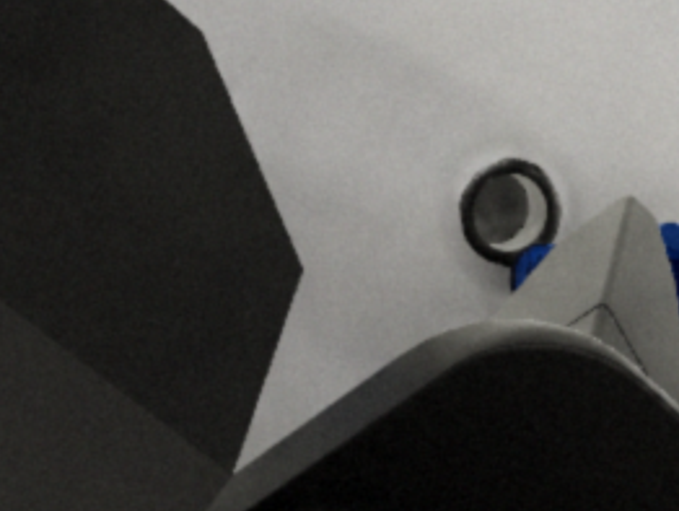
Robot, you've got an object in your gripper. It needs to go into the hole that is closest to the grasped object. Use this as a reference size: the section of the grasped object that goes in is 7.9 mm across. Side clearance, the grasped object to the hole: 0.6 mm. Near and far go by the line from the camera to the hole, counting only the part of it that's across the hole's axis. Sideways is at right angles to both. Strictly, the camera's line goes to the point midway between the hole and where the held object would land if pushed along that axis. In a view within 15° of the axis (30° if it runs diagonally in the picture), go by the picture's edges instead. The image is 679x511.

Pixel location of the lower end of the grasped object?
(537, 278)
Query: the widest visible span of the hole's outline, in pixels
78 px
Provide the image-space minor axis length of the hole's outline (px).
74 px
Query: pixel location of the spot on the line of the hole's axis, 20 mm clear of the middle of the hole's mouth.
(558, 226)
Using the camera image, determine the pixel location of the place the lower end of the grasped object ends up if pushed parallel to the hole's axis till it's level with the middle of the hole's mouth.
(527, 273)
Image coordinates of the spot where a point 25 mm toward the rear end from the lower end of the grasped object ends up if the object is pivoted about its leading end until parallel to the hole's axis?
(604, 307)
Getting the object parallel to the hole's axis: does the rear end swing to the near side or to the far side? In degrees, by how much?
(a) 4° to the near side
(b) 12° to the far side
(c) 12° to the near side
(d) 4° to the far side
c
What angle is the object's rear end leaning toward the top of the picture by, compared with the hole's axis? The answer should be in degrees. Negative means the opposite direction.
10
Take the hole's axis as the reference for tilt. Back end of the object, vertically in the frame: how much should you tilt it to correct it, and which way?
10°, down
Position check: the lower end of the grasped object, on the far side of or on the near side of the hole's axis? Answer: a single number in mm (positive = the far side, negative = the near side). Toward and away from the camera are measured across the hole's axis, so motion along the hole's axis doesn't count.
4.6
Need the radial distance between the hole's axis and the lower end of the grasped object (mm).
7.7 mm
